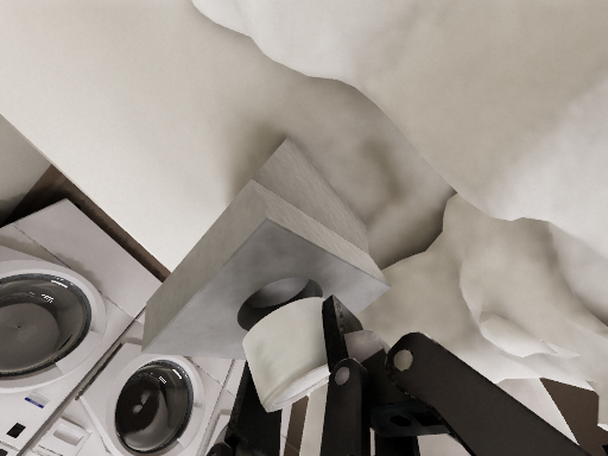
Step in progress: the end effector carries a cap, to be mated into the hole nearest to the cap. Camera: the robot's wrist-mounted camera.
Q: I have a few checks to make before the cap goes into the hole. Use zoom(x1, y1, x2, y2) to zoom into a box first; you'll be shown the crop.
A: zoom(200, 250, 370, 420)
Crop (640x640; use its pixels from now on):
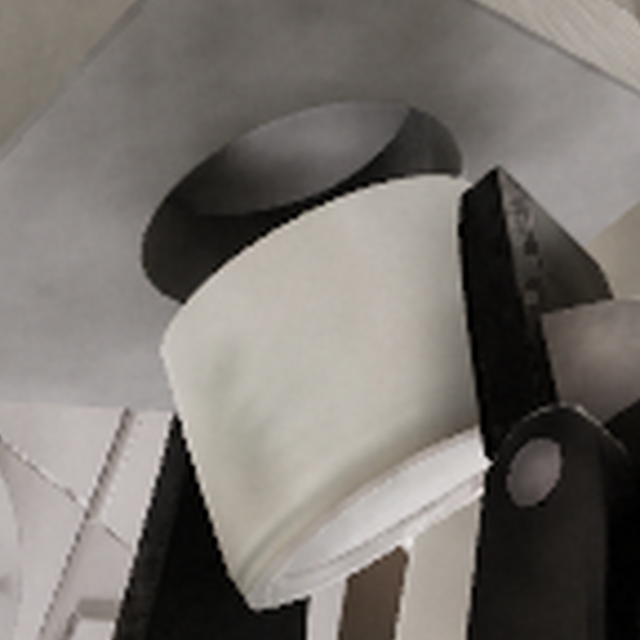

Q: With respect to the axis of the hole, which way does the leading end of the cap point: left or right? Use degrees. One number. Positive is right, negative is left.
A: -4

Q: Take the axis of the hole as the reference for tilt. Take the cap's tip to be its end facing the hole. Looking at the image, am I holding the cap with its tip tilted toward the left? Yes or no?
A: Yes

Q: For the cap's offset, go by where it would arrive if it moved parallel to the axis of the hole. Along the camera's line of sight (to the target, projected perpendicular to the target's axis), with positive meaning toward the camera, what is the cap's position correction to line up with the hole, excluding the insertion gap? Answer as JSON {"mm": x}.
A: {"mm": -2.0}

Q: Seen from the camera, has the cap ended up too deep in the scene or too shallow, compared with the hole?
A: Too shallow

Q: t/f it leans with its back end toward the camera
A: false

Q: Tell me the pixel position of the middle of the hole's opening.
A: [312, 215]

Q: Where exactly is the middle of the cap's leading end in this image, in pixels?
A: [333, 275]

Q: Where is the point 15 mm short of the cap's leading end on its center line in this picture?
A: [382, 391]

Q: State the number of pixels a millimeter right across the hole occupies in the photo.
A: 7.5

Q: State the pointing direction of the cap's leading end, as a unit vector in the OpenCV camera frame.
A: [-0.42, -0.69, 0.59]

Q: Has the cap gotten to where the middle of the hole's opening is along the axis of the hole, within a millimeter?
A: no

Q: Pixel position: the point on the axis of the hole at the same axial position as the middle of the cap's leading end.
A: [334, 283]

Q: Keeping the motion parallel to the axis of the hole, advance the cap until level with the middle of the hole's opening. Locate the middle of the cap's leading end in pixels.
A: [311, 207]
